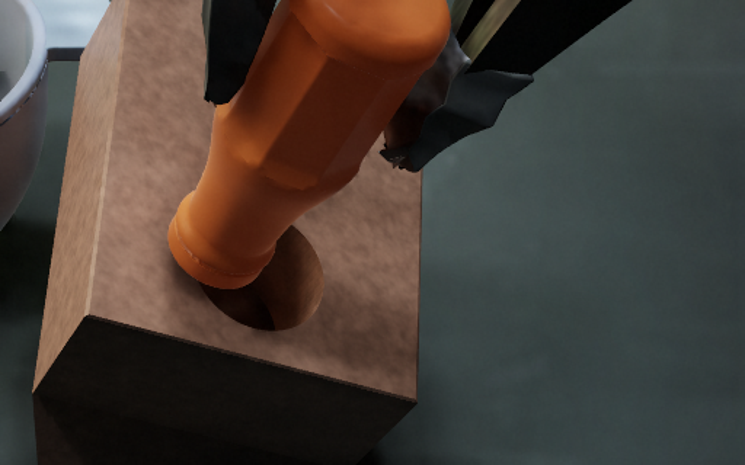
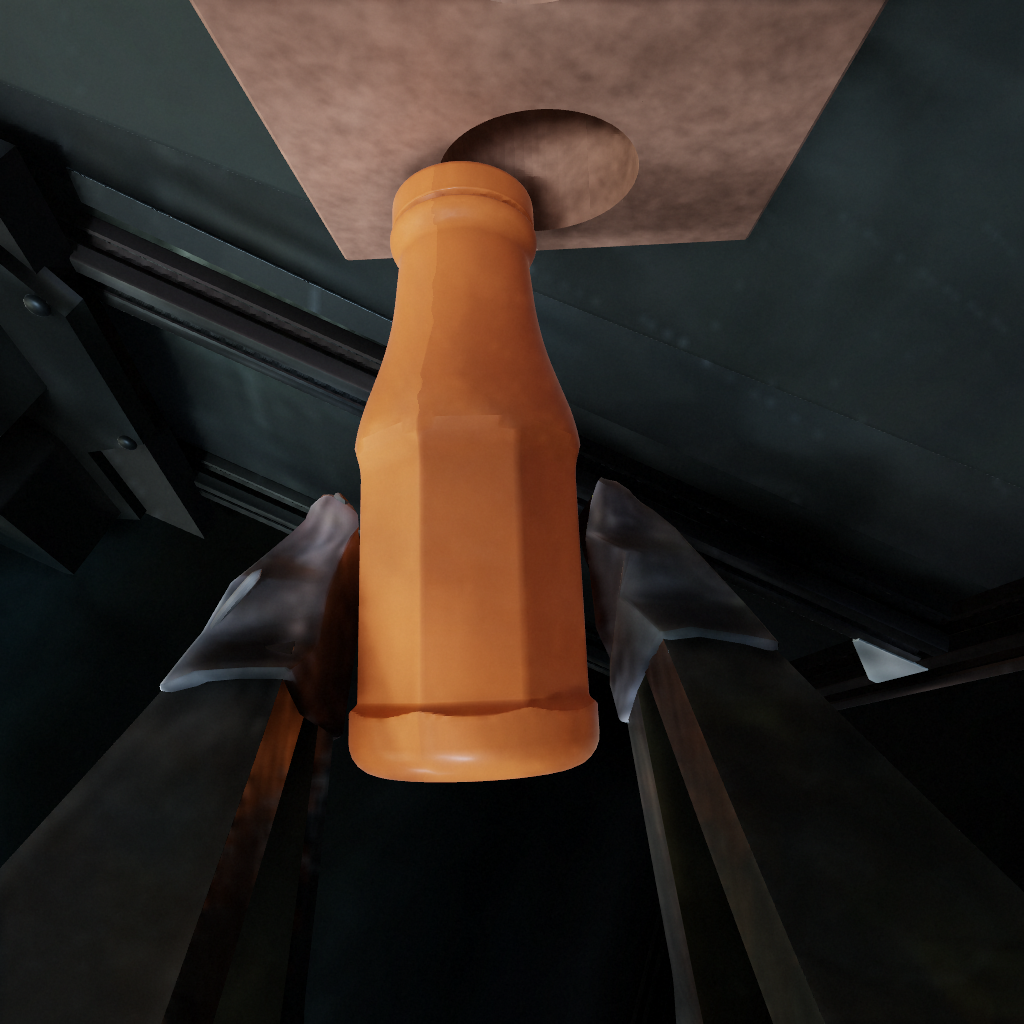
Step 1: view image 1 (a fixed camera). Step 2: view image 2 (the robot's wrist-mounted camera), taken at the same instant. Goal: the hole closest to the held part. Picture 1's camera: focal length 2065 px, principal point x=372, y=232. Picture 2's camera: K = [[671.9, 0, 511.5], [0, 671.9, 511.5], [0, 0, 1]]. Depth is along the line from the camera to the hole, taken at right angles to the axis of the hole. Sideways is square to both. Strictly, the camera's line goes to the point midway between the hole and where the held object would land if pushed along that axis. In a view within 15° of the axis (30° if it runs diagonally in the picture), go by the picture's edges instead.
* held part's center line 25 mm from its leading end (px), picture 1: x=264, y=171
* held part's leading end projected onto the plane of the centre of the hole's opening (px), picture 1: x=207, y=258
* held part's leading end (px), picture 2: x=463, y=209
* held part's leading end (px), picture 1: x=213, y=249
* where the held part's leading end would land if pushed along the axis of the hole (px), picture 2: x=462, y=187
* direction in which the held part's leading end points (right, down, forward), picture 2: [-0.04, -0.97, 0.24]
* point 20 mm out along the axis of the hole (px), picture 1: x=298, y=217
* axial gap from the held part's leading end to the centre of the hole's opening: 3 mm
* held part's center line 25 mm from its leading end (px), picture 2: x=466, y=368
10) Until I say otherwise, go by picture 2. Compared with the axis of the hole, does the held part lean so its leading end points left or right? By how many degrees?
0°
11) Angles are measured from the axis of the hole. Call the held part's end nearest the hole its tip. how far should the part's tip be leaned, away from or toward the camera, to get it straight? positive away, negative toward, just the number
-7°
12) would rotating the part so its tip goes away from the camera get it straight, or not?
no
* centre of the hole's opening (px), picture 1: x=259, y=268
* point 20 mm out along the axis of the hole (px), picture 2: x=543, y=313
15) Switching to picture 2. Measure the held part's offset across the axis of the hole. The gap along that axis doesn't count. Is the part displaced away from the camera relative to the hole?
Yes
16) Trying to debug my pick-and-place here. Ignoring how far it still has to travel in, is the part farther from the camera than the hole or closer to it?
Farther
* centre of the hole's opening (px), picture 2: x=537, y=179
